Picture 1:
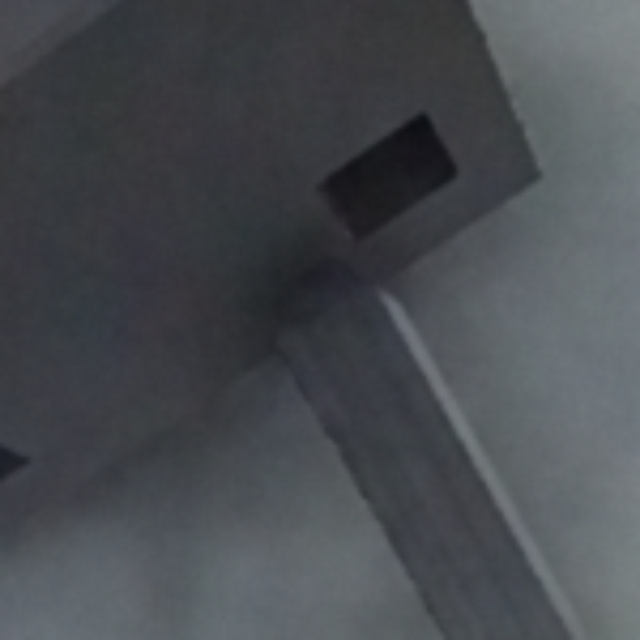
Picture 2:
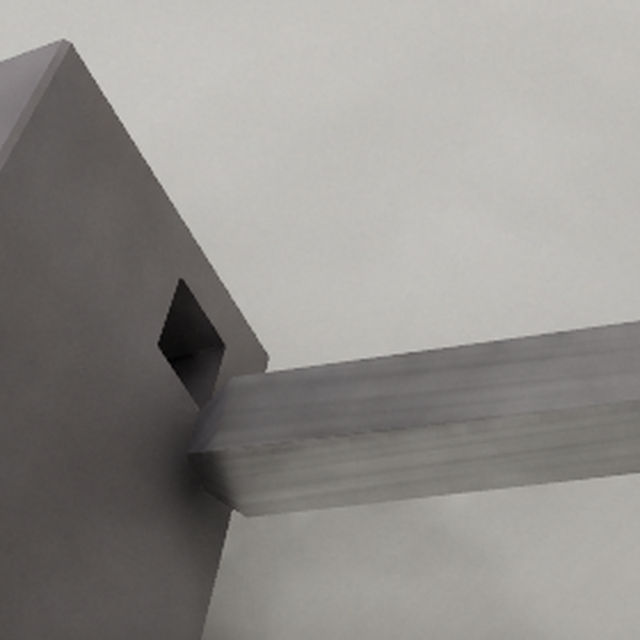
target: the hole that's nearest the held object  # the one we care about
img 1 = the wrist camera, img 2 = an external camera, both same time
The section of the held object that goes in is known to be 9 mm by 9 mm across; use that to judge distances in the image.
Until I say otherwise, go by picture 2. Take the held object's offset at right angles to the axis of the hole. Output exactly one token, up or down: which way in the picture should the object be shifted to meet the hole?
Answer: up
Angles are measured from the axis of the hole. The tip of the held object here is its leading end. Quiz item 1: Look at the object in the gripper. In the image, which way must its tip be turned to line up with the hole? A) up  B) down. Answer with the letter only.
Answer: B
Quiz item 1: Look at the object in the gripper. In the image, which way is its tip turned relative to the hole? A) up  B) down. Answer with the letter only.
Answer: A
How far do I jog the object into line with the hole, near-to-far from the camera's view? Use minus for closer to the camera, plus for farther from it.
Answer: +4 mm
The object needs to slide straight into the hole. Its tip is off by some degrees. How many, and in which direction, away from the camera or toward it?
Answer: 4 degrees, toward the camera.
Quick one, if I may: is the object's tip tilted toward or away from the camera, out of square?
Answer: Toward
